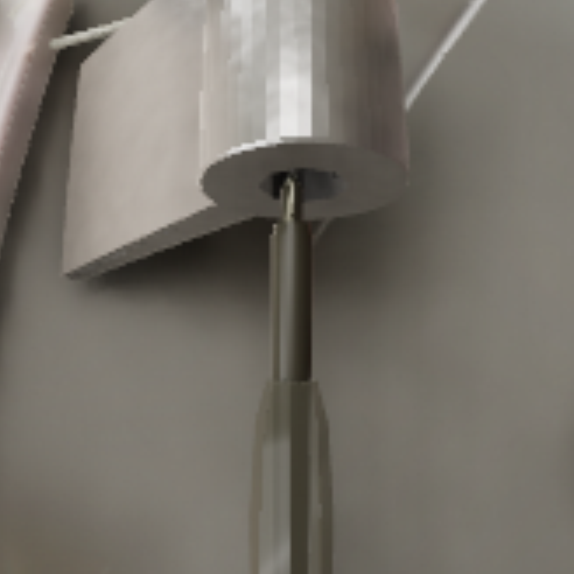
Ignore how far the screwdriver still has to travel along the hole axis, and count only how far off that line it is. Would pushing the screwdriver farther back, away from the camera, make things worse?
No
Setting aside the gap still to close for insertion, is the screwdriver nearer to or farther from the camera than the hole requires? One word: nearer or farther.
nearer
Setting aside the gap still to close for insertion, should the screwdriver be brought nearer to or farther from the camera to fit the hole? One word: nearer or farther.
farther
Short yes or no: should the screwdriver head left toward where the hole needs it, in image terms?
No
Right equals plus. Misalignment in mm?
-2 mm
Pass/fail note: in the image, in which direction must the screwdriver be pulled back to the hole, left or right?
Right
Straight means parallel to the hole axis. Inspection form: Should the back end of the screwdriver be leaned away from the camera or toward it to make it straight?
The back end should be leaned 13° toward the camera.
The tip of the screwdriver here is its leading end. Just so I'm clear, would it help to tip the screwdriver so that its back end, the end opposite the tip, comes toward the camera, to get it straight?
Yes
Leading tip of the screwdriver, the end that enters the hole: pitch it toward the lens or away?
Away
